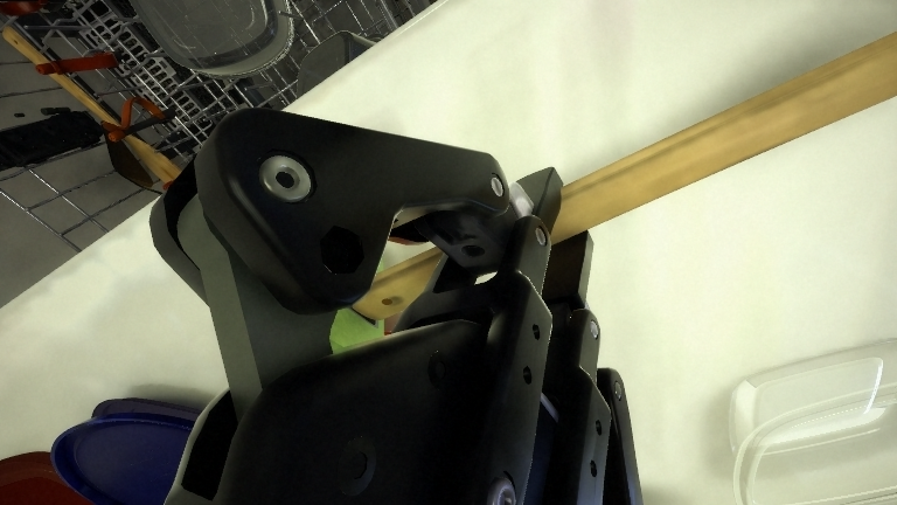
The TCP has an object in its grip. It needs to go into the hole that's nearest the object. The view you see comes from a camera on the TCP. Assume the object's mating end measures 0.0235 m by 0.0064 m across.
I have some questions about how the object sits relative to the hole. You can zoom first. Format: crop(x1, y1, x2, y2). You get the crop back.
crop(290, 180, 450, 340)
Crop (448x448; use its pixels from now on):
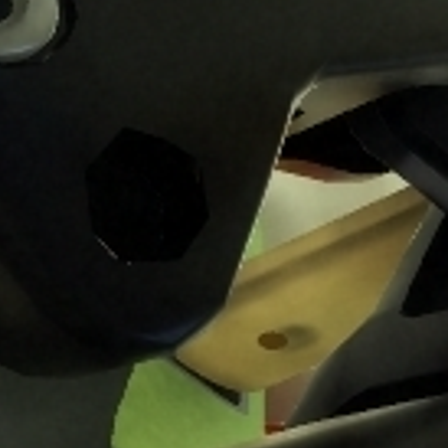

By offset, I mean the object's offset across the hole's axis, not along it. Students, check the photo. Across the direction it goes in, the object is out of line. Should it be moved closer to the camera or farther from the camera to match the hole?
Farther

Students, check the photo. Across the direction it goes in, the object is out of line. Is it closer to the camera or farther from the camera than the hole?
Closer

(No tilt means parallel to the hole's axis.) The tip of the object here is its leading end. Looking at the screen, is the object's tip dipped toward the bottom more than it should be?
No

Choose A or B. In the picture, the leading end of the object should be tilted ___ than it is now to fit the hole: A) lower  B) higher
A

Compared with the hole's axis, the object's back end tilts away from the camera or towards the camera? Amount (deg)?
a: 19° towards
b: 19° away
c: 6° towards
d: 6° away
c
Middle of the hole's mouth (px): [193, 355]
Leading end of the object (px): [196, 354]
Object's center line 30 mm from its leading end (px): [347, 285]
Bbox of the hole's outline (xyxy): [138, 296, 240, 409]
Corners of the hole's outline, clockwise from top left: [142, 296], [240, 370], [240, 409], [138, 337]
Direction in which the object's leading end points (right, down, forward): [-0.84, 0.40, 0.36]
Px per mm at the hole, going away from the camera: 3.3
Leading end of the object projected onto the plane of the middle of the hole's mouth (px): [174, 365]
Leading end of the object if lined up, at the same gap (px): [214, 344]
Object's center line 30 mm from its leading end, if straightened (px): [353, 276]
